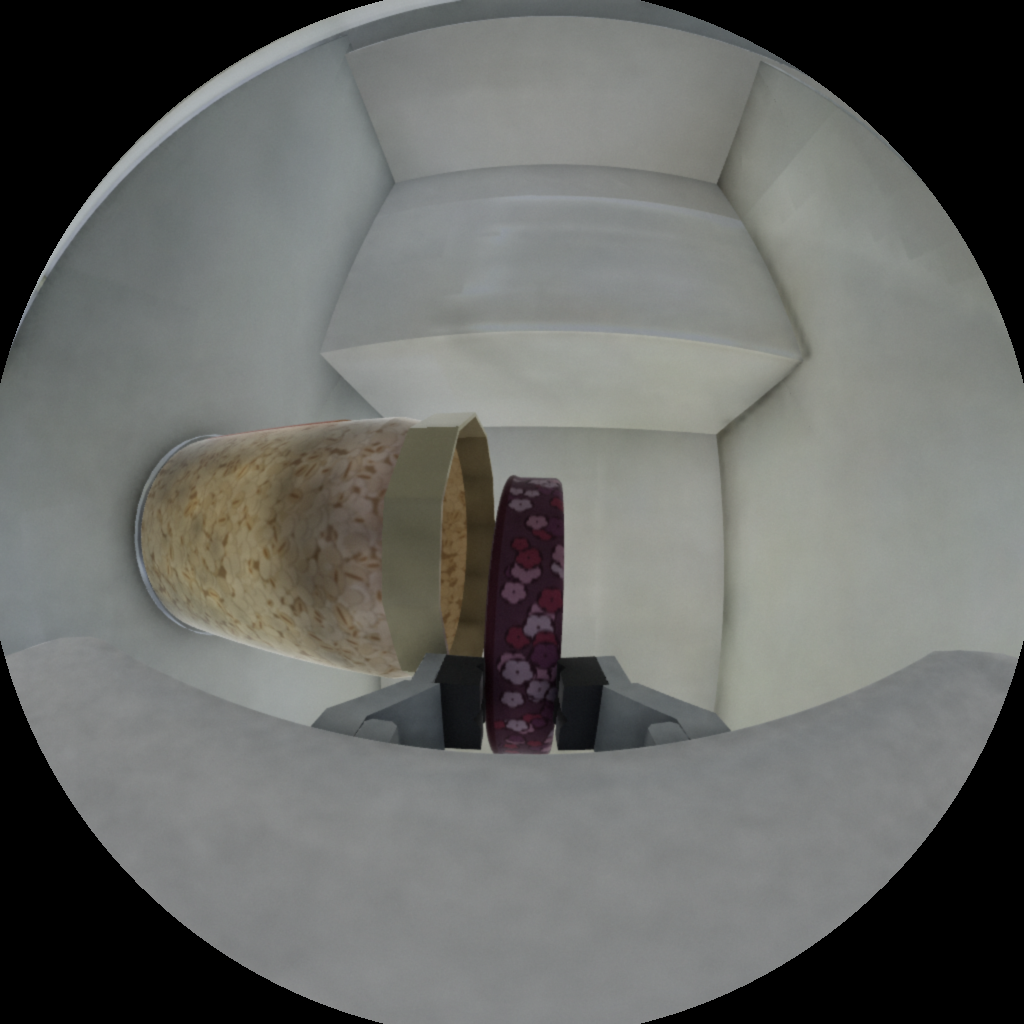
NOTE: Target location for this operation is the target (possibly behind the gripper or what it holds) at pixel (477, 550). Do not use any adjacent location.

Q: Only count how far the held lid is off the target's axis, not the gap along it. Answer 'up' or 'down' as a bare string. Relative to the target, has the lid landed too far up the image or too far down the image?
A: down
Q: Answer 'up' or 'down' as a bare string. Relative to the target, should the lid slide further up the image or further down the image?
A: up
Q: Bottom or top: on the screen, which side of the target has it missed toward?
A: bottom
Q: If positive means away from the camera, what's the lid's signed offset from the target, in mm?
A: +11.2 mm
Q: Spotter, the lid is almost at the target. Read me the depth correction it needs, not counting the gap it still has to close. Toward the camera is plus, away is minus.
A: +11.2 mm
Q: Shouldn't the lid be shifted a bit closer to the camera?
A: Yes
